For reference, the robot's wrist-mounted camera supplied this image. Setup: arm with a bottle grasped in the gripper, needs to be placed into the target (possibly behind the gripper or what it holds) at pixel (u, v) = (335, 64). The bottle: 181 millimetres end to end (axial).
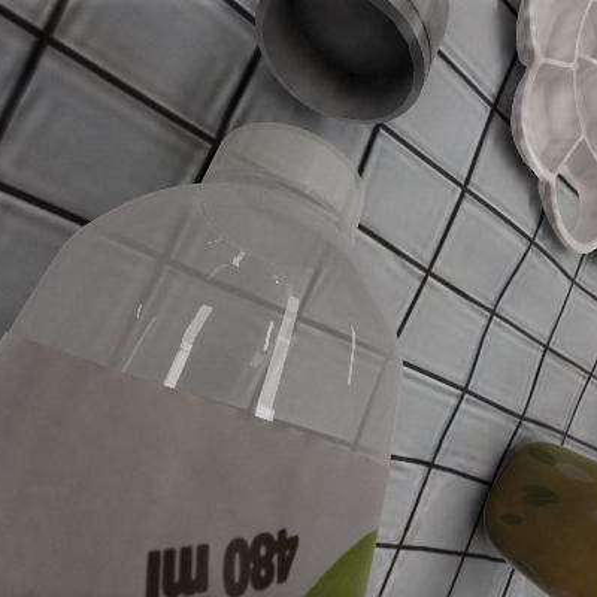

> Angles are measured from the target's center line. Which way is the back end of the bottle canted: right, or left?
It's canted right.
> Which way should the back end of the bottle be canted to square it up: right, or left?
It should be canted left.
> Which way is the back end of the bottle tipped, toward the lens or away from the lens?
Toward the lens
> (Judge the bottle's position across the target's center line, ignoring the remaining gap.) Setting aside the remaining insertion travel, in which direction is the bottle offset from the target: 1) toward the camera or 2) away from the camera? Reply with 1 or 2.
2
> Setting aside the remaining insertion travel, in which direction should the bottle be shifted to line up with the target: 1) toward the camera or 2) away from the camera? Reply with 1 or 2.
1
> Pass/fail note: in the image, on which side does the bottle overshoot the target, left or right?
Right
